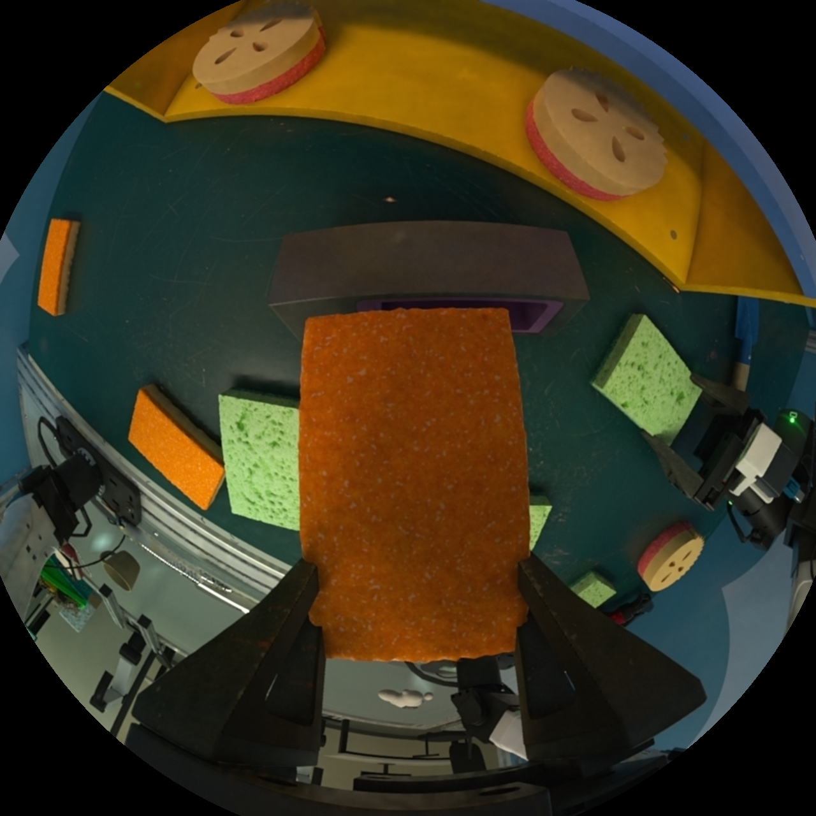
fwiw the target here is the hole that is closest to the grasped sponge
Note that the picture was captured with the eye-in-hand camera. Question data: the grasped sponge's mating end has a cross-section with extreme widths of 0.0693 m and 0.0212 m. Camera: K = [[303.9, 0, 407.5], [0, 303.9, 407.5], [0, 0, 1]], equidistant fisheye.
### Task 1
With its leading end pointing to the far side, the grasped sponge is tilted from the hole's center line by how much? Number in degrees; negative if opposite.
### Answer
0

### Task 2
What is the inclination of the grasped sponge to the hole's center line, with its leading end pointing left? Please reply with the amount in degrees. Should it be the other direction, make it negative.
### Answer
0

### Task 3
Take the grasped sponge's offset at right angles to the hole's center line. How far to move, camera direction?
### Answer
24 mm away from the camera.
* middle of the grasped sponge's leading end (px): (406, 321)
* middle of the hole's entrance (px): (460, 316)
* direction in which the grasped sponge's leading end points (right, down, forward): [-0.04, -0.98, 0.21]
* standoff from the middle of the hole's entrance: 14 mm
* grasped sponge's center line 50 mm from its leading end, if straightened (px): (410, 465)
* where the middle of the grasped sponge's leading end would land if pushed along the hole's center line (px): (405, 289)
